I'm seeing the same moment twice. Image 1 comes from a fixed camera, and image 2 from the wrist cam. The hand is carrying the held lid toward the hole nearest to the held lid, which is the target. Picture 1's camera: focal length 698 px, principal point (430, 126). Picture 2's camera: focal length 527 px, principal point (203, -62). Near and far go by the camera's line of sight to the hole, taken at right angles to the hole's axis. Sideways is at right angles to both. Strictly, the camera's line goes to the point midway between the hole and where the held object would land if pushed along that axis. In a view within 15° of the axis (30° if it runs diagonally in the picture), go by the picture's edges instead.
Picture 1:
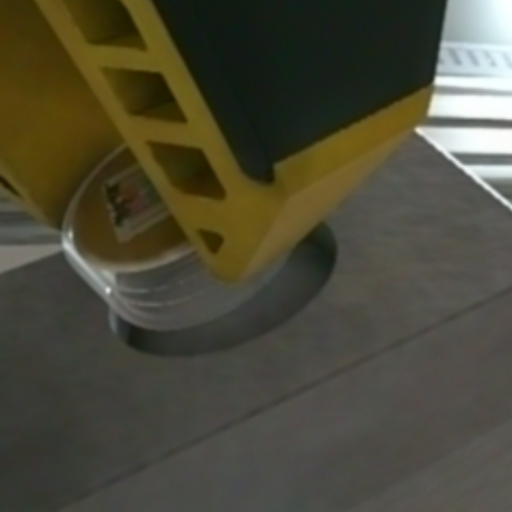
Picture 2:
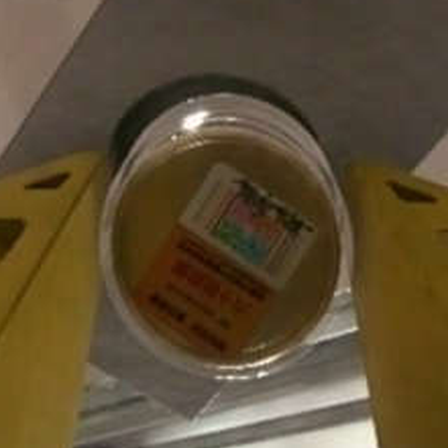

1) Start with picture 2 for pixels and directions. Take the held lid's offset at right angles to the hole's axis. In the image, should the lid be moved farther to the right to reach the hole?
No
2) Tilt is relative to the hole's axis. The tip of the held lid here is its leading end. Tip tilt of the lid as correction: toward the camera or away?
As correction, the tip should be tilted 16° toward the camera.
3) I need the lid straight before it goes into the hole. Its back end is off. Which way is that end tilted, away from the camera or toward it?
Toward the camera.
